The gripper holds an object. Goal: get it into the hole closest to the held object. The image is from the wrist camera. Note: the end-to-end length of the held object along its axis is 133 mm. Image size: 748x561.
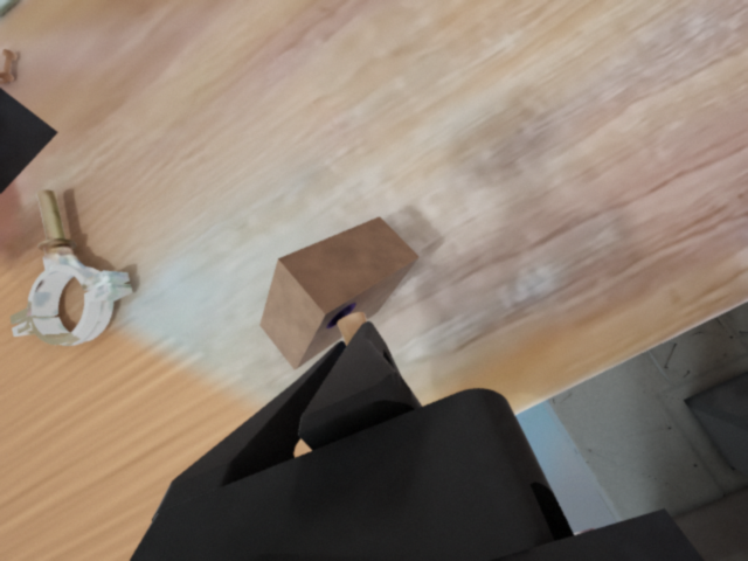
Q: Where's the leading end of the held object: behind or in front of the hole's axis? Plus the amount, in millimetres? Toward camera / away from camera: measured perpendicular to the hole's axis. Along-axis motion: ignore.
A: Hard to tell from this view: probably between 9.0 mm in front and 1.0 mm behind. A closer look or another angle would help.
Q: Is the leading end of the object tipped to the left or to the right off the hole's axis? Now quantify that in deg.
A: 20° right
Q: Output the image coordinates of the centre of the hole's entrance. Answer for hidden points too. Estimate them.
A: (341, 315)
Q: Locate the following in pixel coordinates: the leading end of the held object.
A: (350, 318)
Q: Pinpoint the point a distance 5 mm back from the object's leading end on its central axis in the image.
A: (355, 329)
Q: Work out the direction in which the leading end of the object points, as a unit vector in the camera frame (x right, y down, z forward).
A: [-0.36, -0.88, 0.32]
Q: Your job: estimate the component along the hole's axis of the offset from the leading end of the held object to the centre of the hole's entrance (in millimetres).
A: 4.9
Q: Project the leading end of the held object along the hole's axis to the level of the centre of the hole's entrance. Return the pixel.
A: (343, 309)
